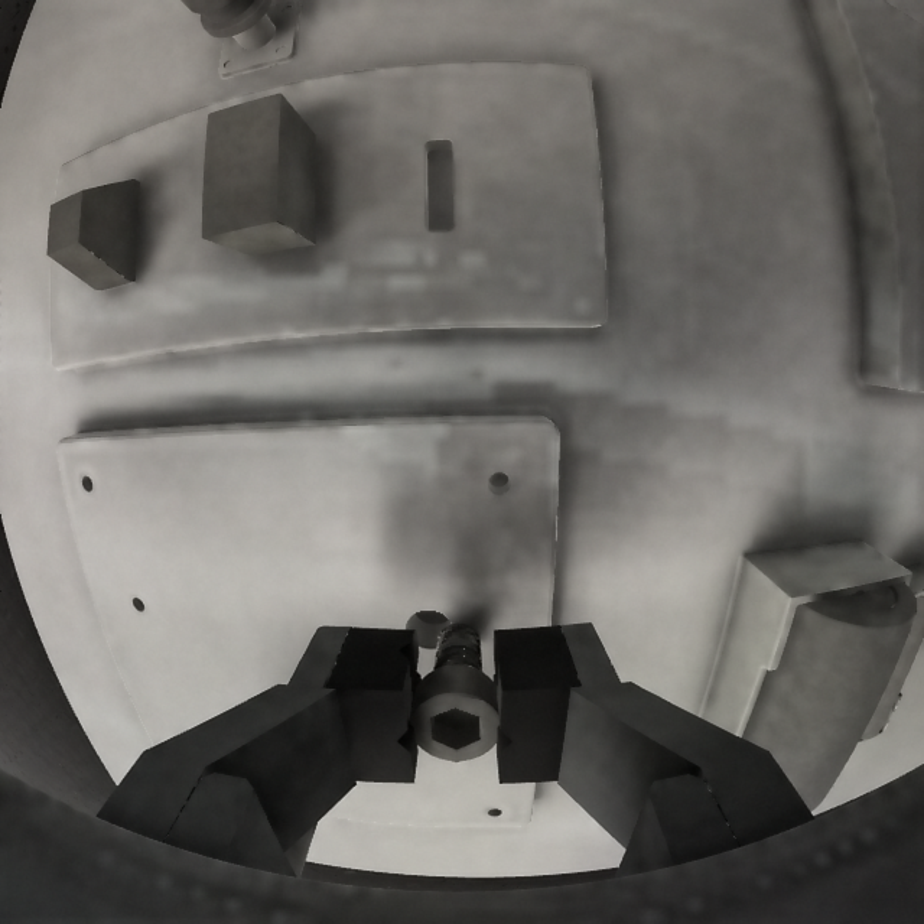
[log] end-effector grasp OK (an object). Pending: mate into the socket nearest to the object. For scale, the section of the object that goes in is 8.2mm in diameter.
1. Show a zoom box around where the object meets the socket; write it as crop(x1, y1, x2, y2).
crop(330, 530, 570, 770)
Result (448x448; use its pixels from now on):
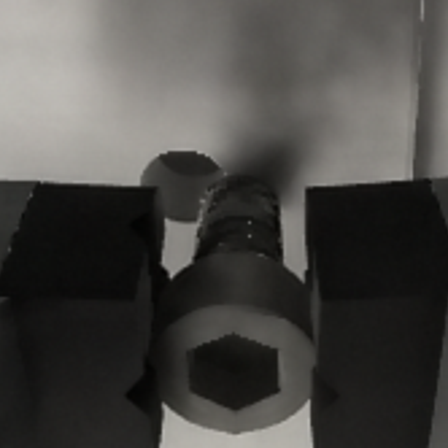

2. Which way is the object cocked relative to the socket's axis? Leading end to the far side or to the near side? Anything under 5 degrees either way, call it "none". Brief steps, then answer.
If it were straight, the object would be seen about 35° from end-on
It's seen about 27° from end-on
Its rear end leans 35 - 27 = 8° to the near side, so its leading end points to the far side
=> Far side

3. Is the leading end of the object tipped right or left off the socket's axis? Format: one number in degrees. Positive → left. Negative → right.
0

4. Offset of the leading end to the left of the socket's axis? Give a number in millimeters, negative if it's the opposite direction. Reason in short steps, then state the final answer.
Leading end at x=240, y=207, socket at x=184, y=188
Gap along the axis ≈ 0.8 mm
Pushed straight in, it lands at x=240, y=203
Its miss has a component of 57.0 px right
Scale that way ≈ 9.76 px/mm
Offset = 57.0 / 9.76 = 5.8 mm
=> -5.8

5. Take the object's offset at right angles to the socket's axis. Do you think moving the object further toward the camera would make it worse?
No

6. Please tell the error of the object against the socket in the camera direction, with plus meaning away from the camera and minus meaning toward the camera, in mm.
+1.1 mm

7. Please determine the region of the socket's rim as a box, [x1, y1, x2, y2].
[142, 151, 228, 222]

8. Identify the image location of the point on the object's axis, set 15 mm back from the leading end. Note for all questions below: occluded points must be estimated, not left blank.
x=237, y=282

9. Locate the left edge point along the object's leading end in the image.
x=199, y=203

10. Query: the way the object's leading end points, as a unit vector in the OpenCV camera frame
[0.01, -0.09, 1.00]

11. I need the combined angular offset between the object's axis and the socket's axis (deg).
9
